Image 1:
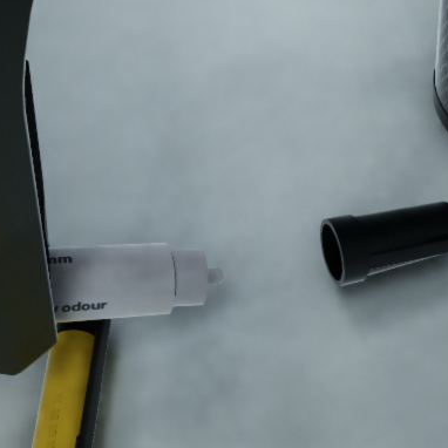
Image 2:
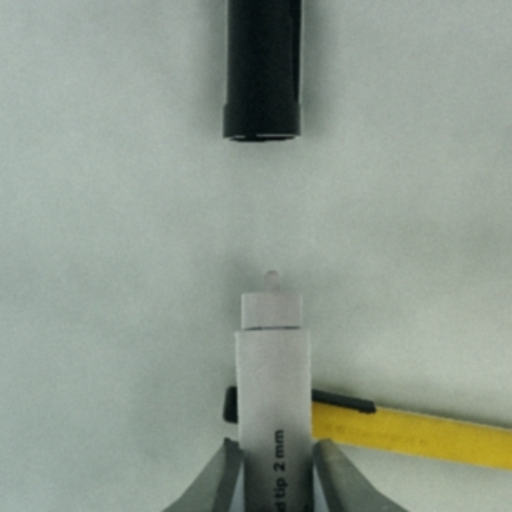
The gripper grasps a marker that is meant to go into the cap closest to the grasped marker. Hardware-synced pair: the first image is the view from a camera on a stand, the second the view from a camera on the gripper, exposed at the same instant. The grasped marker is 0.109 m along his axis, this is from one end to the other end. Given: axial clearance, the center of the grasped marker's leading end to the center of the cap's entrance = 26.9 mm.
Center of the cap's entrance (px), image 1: (331, 252)
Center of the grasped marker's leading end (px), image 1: (223, 275)
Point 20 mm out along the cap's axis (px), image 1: (251, 270)
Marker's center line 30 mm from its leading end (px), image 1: (87, 284)
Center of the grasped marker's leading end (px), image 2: (271, 269)
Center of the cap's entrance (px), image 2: (262, 138)
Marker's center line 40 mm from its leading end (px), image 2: (277, 457)
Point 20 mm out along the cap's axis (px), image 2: (264, 236)
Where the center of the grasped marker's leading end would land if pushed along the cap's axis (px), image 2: (269, 137)
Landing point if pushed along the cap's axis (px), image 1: (334, 250)
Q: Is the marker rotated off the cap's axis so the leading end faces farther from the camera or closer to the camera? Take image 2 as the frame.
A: Farther
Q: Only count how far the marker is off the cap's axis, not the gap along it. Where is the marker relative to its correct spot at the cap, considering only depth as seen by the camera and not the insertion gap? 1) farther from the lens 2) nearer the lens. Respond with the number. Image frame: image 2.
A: 2
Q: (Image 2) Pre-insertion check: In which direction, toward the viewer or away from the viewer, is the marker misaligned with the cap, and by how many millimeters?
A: Toward the viewer, 2 mm
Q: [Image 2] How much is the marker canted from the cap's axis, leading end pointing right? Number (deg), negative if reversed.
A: -1
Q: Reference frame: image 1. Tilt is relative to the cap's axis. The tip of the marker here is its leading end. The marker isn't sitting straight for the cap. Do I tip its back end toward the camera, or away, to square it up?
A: Away
